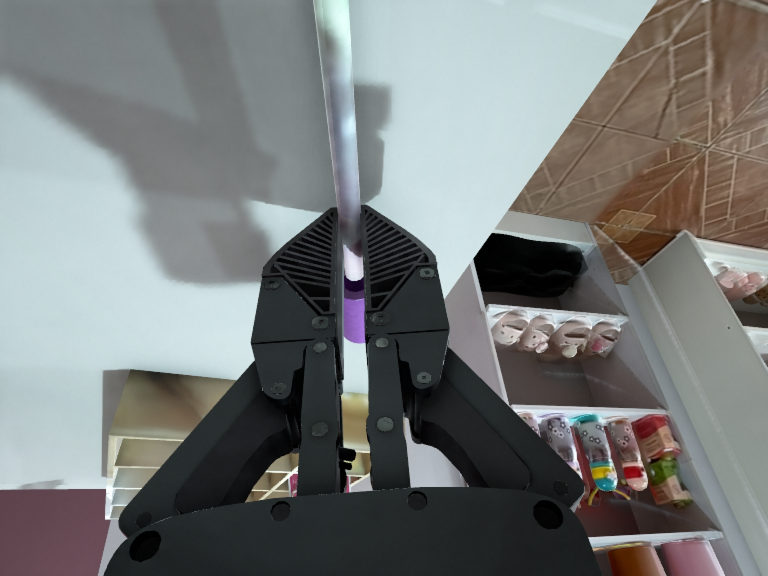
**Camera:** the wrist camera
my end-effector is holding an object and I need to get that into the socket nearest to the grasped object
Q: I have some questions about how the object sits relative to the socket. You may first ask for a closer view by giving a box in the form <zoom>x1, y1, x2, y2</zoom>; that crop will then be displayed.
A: <zoom>300, 210, 400, 310</zoom>
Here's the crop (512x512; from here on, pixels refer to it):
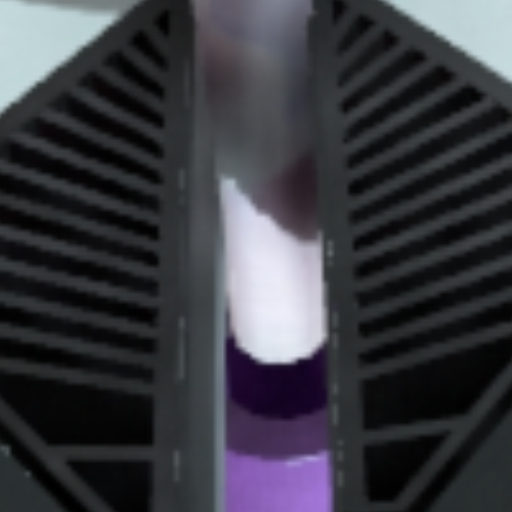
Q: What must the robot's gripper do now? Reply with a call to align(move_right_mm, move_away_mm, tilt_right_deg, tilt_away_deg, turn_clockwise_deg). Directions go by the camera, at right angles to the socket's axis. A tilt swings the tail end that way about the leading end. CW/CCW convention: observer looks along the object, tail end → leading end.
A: align(-0.1, -2.6, -1, 0, 0)
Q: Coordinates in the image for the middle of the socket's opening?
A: (284, 364)
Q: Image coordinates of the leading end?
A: (282, 336)
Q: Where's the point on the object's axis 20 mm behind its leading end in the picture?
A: (269, 197)
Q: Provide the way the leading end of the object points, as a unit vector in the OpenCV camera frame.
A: [0.00, 0.57, 0.82]
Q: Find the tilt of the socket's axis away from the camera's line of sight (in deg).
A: 36
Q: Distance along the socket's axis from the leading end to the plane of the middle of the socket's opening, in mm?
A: 0.8 mm
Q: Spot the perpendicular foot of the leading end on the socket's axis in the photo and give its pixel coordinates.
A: (283, 359)
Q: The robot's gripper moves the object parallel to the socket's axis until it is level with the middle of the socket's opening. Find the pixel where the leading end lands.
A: (282, 341)
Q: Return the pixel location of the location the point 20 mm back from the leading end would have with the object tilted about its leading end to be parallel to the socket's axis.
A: (267, 196)
